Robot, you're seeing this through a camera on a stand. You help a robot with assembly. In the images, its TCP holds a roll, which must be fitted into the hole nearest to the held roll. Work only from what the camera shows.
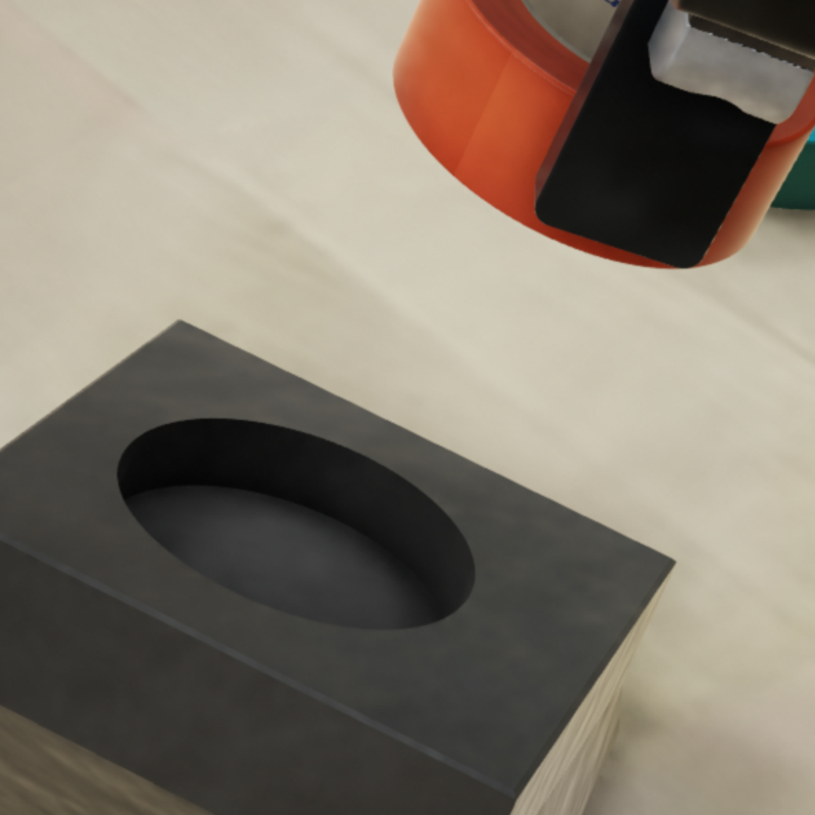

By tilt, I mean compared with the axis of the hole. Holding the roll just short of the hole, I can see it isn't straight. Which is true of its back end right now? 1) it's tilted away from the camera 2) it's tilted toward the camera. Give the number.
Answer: 2
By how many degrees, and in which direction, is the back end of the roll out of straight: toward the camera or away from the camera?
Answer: 11°, toward the camera
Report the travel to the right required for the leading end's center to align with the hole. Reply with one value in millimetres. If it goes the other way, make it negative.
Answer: -16.7
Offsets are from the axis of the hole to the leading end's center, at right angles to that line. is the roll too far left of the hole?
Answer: no
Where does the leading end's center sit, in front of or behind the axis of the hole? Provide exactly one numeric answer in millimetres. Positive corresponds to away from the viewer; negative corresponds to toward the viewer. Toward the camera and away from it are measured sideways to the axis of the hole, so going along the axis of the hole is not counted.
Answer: -7.6
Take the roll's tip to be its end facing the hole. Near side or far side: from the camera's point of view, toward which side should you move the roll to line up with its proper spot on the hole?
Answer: Far side
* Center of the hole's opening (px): [300, 518]
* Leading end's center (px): [580, 138]
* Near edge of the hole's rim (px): [263, 604]
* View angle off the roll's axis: 61 degrees
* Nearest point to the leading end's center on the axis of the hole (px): [467, 74]
